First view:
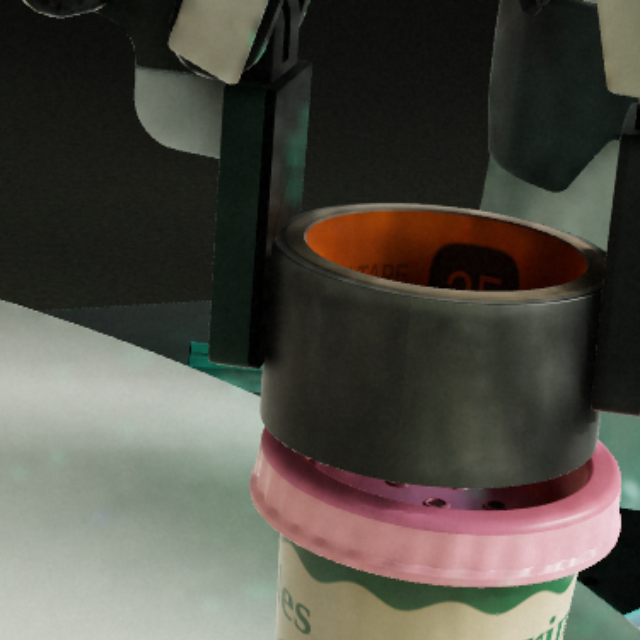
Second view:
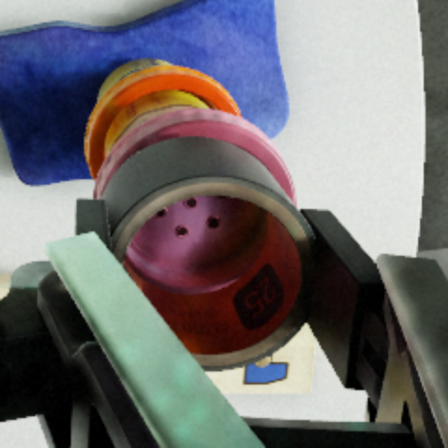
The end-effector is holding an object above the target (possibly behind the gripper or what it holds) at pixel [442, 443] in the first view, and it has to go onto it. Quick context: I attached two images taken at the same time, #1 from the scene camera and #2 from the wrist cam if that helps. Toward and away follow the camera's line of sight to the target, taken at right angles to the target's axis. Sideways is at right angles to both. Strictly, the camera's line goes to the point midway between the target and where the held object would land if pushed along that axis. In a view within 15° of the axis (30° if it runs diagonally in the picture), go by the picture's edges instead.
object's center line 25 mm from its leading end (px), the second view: x=210, y=275
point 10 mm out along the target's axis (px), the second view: x=205, y=234
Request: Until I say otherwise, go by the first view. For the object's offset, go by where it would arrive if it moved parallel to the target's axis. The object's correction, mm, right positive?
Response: 2.2 mm
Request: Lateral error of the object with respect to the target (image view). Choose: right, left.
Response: Left
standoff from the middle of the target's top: 2.7 mm
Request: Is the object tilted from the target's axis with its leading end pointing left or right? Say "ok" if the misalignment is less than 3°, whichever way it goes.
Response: ok
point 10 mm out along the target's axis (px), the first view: x=451, y=375
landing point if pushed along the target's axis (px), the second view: x=188, y=220
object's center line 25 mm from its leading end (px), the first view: x=446, y=250
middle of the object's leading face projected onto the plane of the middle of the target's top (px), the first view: x=427, y=443
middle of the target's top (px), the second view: x=197, y=216
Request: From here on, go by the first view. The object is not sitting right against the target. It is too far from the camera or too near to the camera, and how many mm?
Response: Too near to the camera, by 0.9 mm.
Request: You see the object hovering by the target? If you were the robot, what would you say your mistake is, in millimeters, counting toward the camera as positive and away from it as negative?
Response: +0.9 mm
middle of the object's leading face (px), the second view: x=190, y=225
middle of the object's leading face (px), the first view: x=429, y=425
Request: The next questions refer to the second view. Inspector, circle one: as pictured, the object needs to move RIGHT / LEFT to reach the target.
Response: Right
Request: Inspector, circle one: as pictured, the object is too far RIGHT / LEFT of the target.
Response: Left
